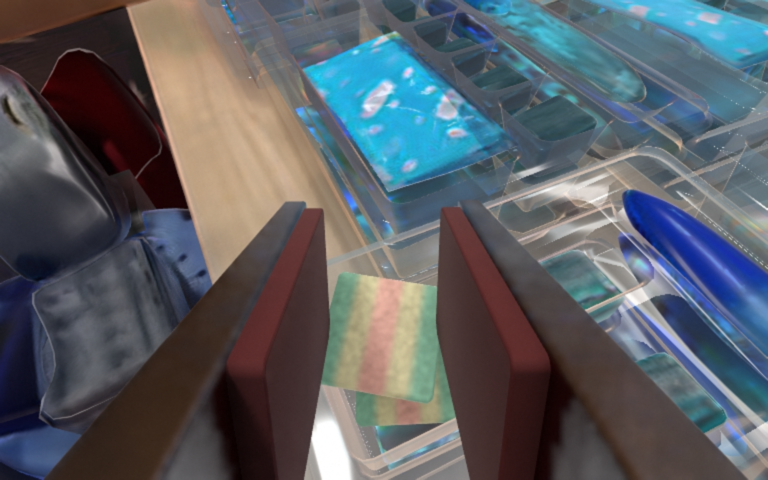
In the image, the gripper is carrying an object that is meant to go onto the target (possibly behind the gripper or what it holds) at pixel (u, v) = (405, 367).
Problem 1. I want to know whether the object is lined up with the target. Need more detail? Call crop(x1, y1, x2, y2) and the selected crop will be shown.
crop(270, 220, 510, 460)
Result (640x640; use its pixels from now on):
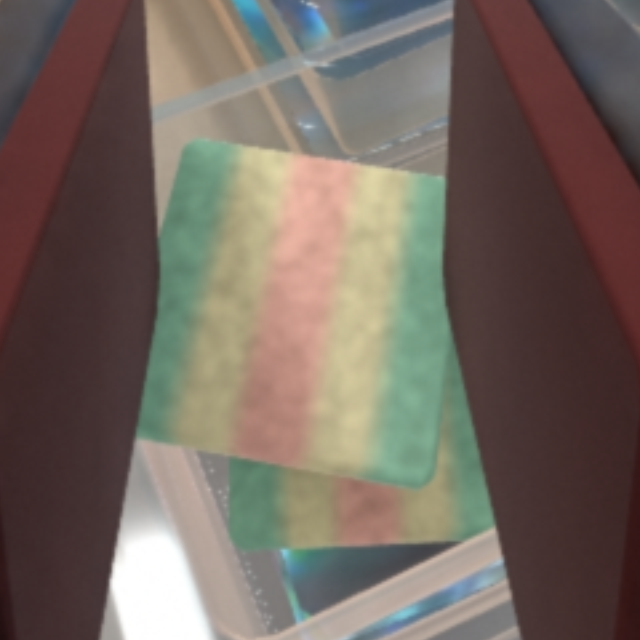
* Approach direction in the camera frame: [0.07, 0.63, 0.78]
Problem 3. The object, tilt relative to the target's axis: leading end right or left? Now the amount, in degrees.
4° left
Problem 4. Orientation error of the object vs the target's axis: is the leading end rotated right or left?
Left
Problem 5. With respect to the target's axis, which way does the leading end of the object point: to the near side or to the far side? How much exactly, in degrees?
4° to the far side
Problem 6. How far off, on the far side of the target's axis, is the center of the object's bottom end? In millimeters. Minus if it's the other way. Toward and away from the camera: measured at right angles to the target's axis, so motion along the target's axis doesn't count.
0.5
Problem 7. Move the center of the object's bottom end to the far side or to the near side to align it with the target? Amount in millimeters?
0.5 mm to the near side
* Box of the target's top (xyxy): [225, 261, 515, 544]
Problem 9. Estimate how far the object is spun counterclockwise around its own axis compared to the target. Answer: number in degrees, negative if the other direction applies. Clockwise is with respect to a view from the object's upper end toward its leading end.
-12
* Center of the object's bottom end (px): (299, 309)
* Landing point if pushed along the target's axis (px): (311, 393)
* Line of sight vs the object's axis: 23°
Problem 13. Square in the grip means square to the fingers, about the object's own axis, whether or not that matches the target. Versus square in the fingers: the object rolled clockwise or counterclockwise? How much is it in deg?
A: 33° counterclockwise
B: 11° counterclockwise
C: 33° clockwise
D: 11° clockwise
D
